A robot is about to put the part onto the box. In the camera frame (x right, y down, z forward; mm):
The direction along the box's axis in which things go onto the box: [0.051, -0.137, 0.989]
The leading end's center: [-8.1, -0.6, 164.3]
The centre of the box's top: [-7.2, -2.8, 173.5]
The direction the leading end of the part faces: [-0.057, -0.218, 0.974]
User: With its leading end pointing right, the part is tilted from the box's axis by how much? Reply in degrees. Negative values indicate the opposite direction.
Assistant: -6

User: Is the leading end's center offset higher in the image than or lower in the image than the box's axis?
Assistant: Lower

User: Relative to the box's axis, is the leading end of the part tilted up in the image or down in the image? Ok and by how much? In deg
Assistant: 5 degrees up

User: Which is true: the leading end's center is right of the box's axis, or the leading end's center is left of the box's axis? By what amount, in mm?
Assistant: 0.5 mm left
